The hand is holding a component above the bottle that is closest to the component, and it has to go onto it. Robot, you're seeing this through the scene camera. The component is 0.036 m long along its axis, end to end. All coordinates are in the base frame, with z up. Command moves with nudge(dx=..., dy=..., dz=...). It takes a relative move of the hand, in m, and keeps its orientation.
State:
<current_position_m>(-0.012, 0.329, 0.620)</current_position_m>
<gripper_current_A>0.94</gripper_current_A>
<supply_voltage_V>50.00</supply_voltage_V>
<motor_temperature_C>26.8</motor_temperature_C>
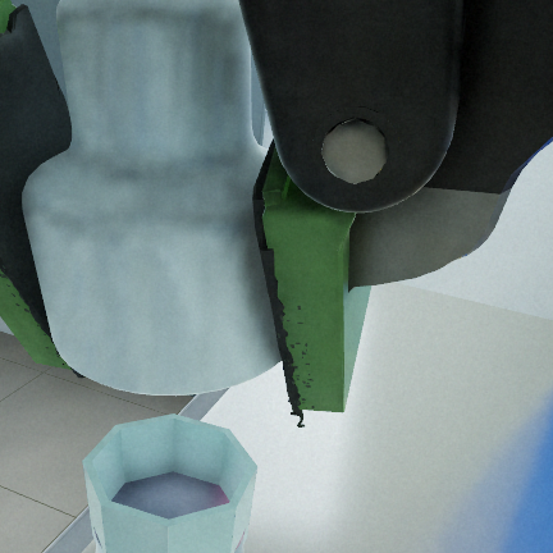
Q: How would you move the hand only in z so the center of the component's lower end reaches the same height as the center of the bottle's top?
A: nudge(dx=0.000, dy=0.000, dz=-0.022)

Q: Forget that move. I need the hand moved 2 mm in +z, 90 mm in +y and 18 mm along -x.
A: nudge(dx=-0.018, dy=0.090, dz=0.002)
